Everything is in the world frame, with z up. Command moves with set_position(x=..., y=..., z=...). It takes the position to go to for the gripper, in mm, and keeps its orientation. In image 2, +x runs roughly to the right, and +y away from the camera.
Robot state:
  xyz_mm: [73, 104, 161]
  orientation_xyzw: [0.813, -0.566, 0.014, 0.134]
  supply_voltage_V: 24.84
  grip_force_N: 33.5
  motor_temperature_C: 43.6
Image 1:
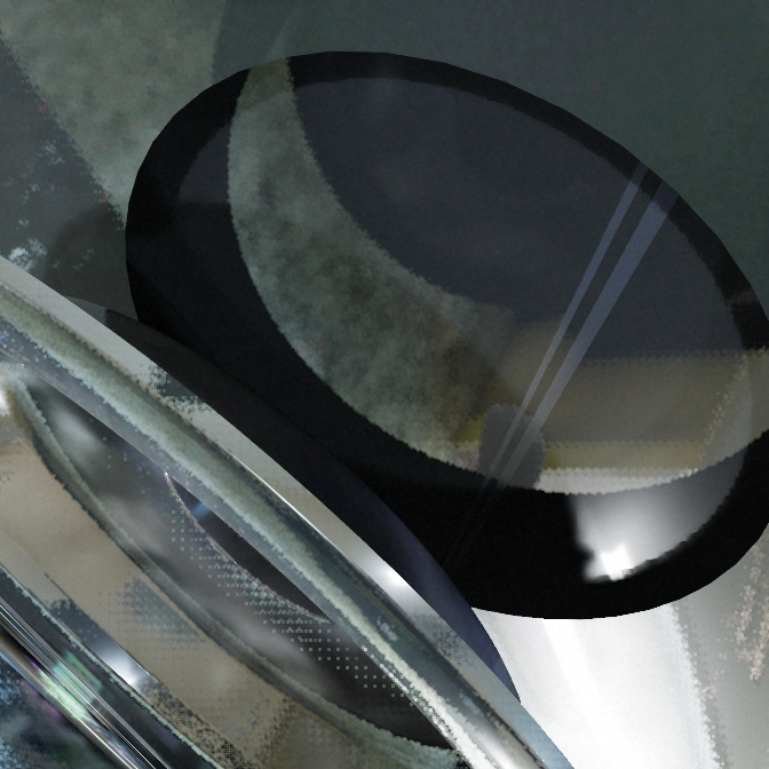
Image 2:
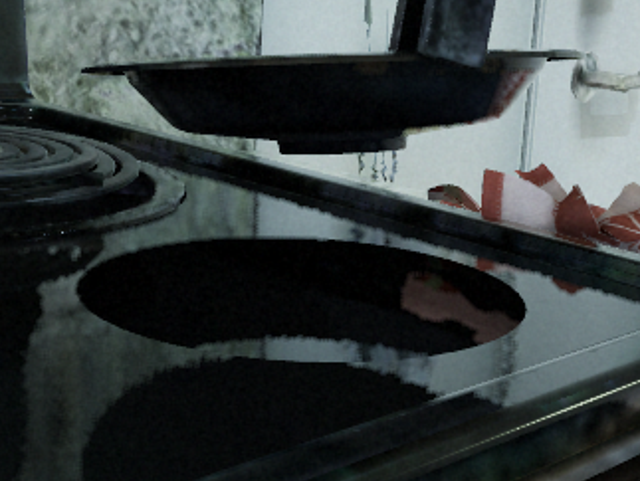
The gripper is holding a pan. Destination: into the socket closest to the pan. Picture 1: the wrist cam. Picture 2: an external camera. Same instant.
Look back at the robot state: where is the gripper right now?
[73, 104, 161]

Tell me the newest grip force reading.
33.5 N
